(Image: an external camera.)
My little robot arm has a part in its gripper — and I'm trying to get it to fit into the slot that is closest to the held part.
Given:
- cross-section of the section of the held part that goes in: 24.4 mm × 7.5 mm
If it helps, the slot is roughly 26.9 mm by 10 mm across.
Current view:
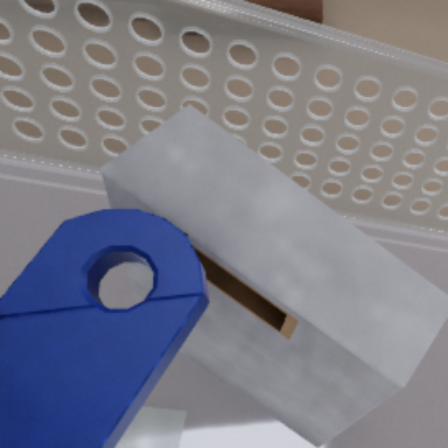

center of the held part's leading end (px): (171,226)
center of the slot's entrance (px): (228,284)
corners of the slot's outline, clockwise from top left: (171,231), (287,314), (280,331), (173,255)
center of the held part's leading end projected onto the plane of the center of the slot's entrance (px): (185,214)
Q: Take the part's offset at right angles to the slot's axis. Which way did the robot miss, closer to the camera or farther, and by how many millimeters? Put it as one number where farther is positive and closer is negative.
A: -11.4 mm
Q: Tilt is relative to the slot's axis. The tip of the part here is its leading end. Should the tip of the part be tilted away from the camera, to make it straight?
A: Yes
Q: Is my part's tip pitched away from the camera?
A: No.
